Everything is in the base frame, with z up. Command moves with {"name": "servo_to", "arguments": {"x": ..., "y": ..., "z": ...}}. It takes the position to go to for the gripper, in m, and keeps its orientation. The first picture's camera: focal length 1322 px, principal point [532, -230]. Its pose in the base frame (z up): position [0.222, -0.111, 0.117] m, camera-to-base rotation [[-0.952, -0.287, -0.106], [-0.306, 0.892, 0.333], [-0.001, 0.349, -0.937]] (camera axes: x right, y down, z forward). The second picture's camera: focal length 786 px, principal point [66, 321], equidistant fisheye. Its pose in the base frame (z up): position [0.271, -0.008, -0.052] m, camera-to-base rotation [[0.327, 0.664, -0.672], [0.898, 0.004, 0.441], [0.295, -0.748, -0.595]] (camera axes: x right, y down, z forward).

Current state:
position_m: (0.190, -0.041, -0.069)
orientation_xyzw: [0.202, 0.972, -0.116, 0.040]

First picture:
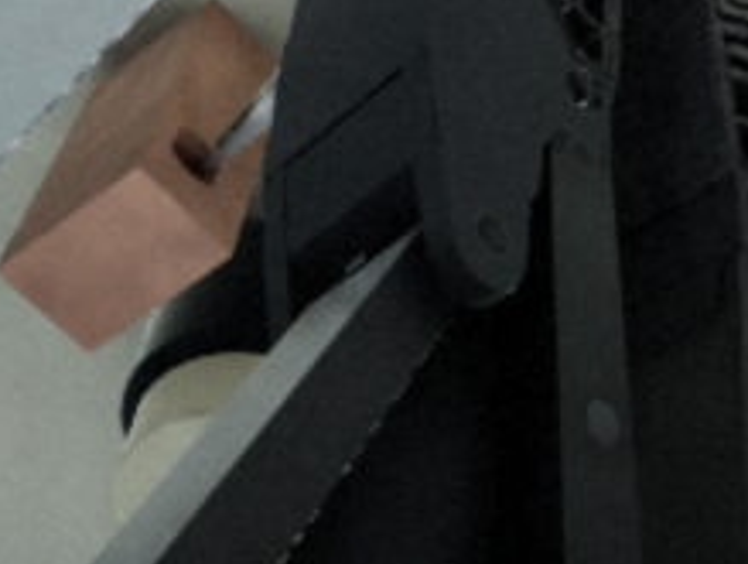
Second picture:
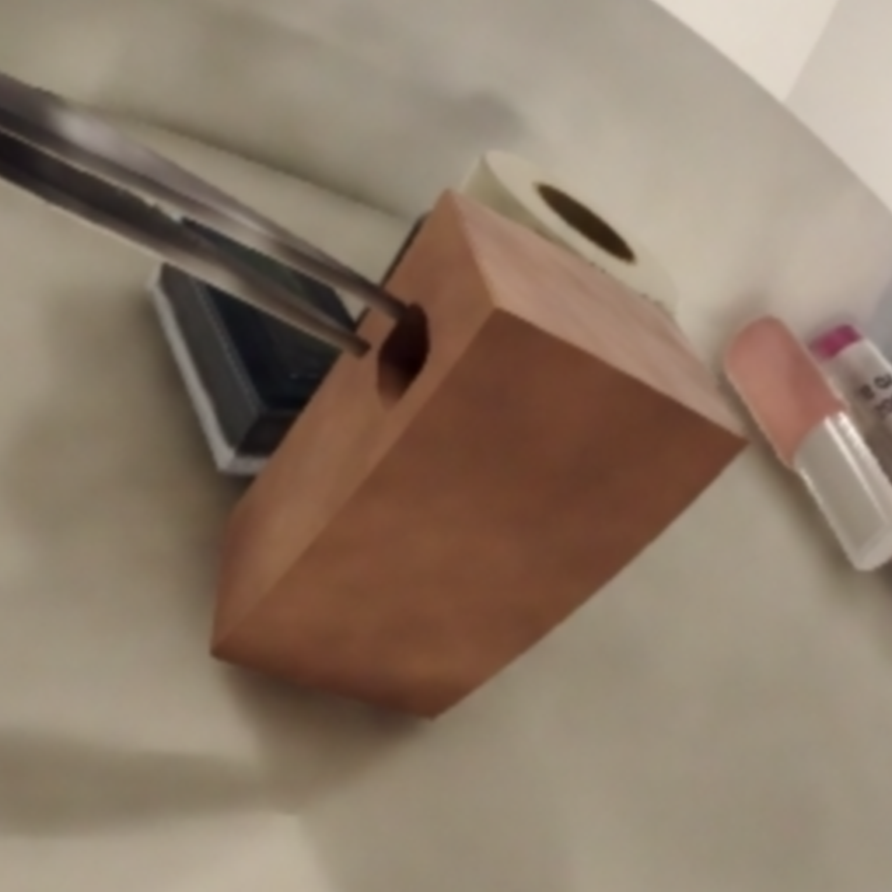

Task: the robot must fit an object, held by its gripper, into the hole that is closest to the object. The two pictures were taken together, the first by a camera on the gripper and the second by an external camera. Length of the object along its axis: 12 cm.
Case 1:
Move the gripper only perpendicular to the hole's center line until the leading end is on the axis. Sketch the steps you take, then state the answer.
Now at (0.190, -0.041, -0.069)
Move by (0.001, -0.001, -0.001)
x: 0.190 + 0.001 = 0.191
y: -0.041 - 0.001 = -0.042
z: -0.069 - 0.001 = -0.070
Final answer: {"name": "servo_to", "arguments": {"x": 0.191, "y": -0.042, "z": -0.070}}
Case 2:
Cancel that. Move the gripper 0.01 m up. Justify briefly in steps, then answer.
Now at (0.190, -0.041, -0.069)
Move by (0.000, 0.000, 0.010)
x: 0.190 + 0.000 = 0.190
y: -0.041 + 0.000 = -0.041
z: -0.069 + 0.010 = -0.059
Final answer: {"name": "servo_to", "arguments": {"x": 0.190, "y": -0.041, "z": -0.059}}
